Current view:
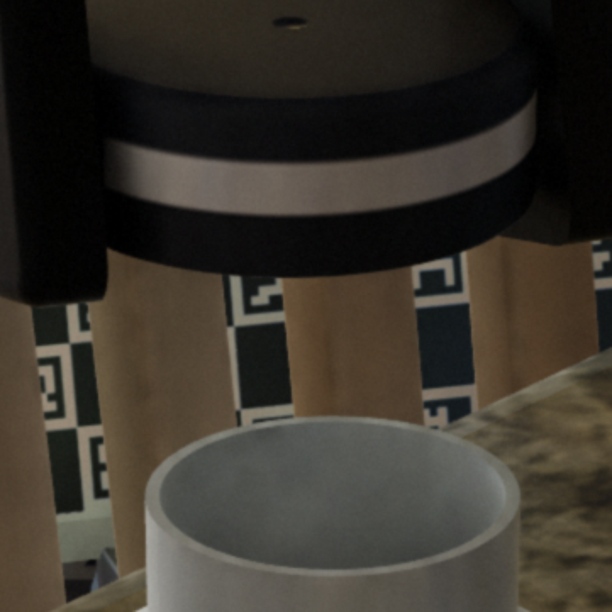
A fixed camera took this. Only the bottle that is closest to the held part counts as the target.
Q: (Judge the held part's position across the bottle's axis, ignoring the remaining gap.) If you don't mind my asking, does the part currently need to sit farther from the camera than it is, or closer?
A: closer

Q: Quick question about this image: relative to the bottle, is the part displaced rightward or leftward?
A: It's displaced leftward.
